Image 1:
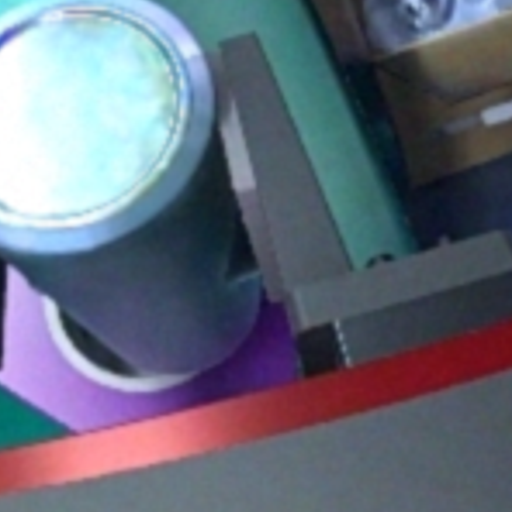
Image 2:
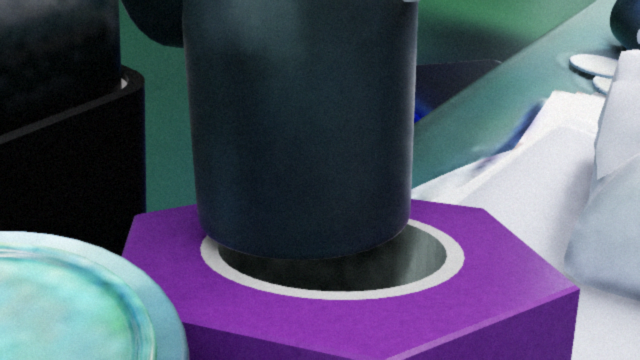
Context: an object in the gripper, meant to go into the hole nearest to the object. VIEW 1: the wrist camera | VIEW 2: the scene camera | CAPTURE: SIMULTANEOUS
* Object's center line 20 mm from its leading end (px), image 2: [302, 130]
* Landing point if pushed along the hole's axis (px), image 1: [177, 294]
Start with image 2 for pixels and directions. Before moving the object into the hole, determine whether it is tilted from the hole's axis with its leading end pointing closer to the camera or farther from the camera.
Farther
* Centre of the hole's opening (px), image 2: [332, 245]
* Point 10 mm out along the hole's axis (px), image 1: [135, 287]
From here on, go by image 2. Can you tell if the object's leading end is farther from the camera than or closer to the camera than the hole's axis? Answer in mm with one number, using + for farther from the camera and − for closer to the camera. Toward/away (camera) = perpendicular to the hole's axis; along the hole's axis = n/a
8
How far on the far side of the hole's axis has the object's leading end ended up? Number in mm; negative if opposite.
8
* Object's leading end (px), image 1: [175, 292]
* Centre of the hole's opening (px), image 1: [140, 292]
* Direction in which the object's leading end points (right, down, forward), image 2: [0.01, 0.93, 0.38]
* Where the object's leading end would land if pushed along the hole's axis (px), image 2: [304, 232]
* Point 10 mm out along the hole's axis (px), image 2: [333, 201]
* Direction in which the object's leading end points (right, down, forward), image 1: [0.13, 0.36, 0.92]
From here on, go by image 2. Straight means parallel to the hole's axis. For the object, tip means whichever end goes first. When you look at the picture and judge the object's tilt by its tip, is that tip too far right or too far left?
The tip is too far right.
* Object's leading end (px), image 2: [304, 215]
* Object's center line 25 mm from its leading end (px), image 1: [159, 266]
